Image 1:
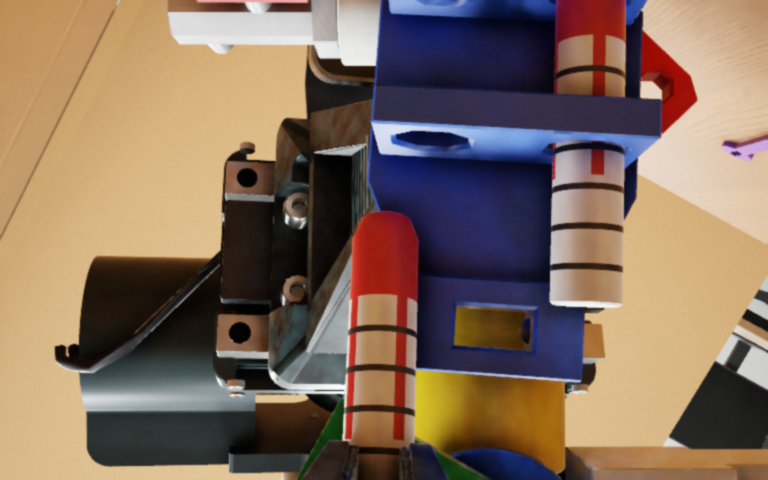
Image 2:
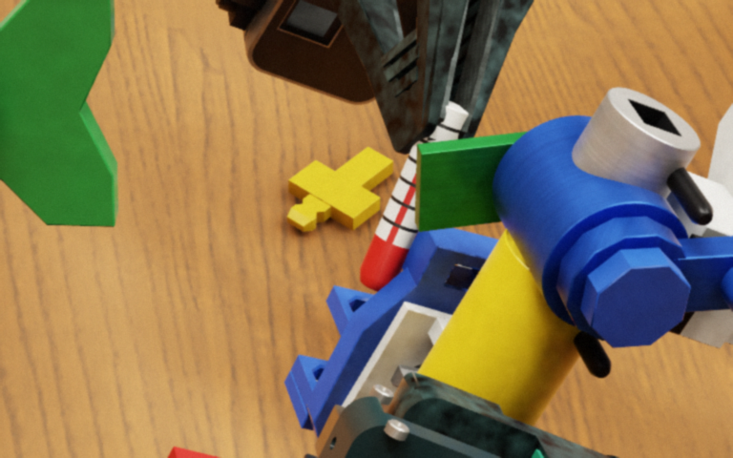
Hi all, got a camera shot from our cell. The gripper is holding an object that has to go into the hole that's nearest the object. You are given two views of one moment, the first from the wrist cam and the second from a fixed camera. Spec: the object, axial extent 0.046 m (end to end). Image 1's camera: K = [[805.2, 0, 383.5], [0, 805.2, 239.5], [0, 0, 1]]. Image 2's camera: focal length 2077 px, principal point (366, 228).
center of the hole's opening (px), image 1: (432, 141)
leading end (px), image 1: (386, 219)
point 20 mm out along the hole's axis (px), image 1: (424, 293)
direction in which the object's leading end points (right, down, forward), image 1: [0.03, -0.94, 0.34]
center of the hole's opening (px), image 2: (369, 310)
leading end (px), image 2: (372, 286)
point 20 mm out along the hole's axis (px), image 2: (406, 243)
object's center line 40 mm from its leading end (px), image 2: (441, 129)
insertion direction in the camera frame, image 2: [-0.43, 0.80, 0.42]
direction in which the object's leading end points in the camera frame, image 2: [-0.39, 0.90, 0.21]
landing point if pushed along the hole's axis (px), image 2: (354, 320)
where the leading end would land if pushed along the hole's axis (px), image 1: (390, 149)
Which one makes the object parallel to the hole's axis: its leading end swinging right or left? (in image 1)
right
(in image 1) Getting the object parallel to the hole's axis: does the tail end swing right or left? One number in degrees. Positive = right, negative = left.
-2
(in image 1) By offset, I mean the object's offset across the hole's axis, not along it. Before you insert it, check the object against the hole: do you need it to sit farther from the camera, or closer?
Closer
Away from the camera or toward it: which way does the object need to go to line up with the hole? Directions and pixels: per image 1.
toward
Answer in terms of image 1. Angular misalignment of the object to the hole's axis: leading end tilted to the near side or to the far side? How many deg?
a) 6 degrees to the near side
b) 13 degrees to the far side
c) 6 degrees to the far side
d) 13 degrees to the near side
b
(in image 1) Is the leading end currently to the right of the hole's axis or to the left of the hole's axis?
left
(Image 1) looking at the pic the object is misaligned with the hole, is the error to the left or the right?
to the left
